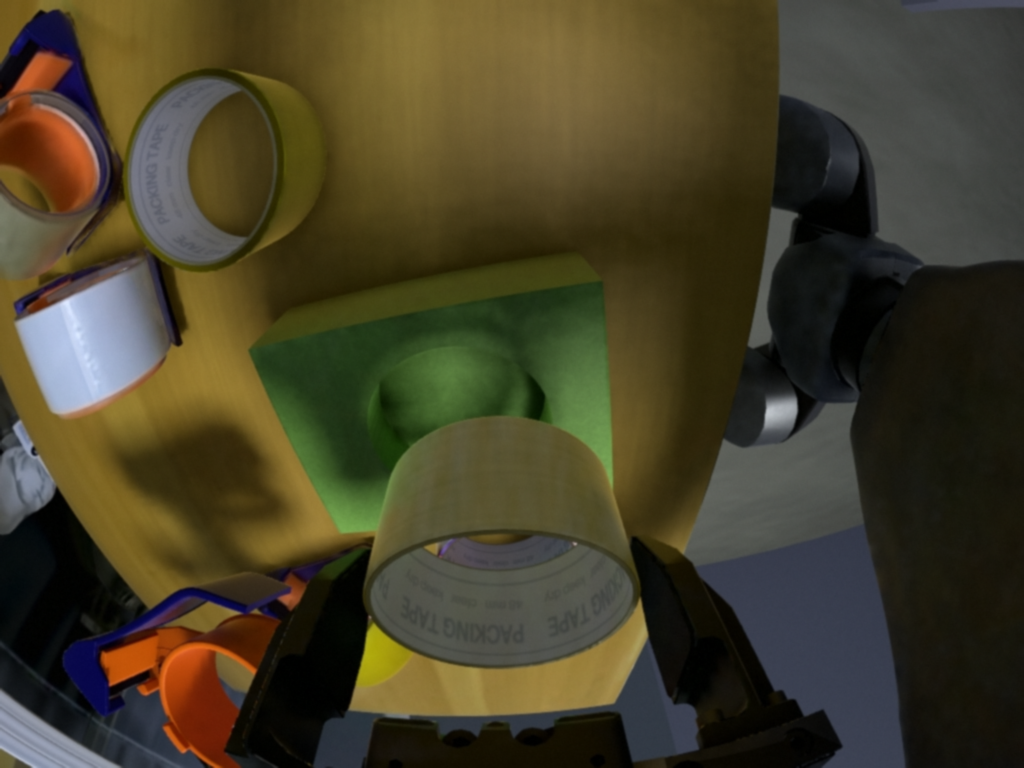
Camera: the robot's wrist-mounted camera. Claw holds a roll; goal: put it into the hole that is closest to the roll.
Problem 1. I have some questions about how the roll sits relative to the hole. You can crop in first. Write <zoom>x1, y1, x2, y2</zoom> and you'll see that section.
<zoom>290, 260, 690, 660</zoom>
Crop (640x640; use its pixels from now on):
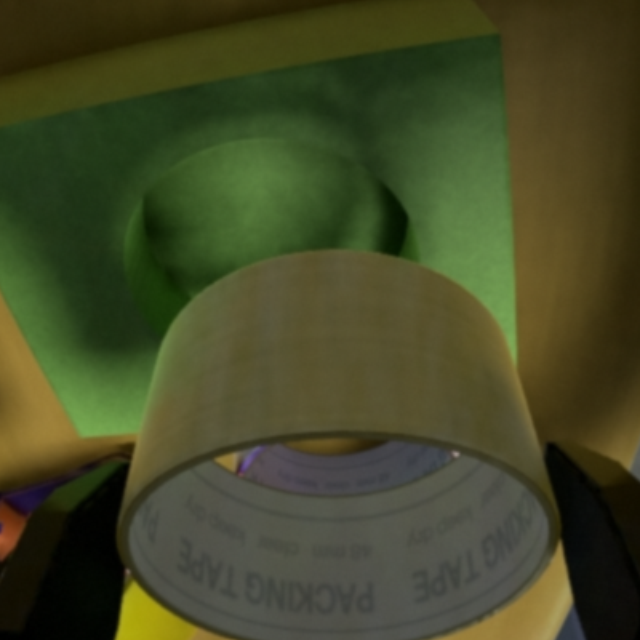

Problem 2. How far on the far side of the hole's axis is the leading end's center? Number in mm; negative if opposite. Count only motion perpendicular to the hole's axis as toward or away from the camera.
0.5

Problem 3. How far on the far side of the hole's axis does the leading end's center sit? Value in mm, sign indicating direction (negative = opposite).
0.5

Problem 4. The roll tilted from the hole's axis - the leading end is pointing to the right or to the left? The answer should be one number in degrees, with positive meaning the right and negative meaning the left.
1
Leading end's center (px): (335, 396)
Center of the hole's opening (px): (270, 274)
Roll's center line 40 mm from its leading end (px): (339, 548)
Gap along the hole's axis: 45.4 mm
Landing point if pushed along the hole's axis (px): (329, 276)
